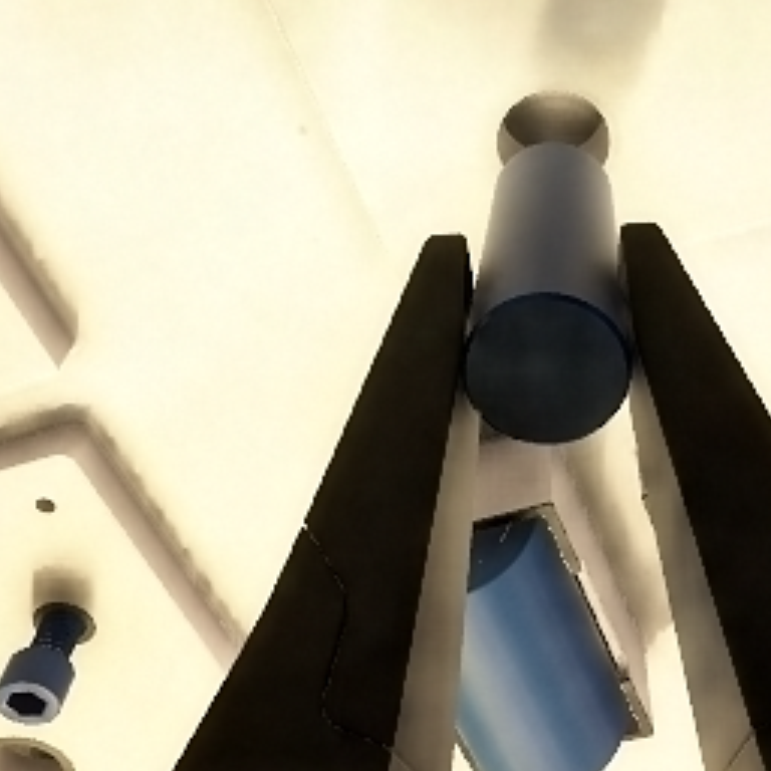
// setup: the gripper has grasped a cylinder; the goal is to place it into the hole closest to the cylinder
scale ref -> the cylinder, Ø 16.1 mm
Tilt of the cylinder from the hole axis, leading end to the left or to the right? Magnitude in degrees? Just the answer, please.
right, 1.5 deg
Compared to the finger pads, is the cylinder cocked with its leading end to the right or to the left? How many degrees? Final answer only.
right, 2.3 deg
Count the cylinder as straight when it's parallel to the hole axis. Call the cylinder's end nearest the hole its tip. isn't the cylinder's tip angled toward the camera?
no
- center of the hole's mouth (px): [553, 143]
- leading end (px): [553, 198]
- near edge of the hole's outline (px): [551, 90]
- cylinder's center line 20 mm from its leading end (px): [550, 254]
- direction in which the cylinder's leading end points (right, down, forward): [0.03, -0.34, 0.94]
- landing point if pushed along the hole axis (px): [551, 142]
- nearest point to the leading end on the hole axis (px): [555, 198]
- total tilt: 8.9 deg
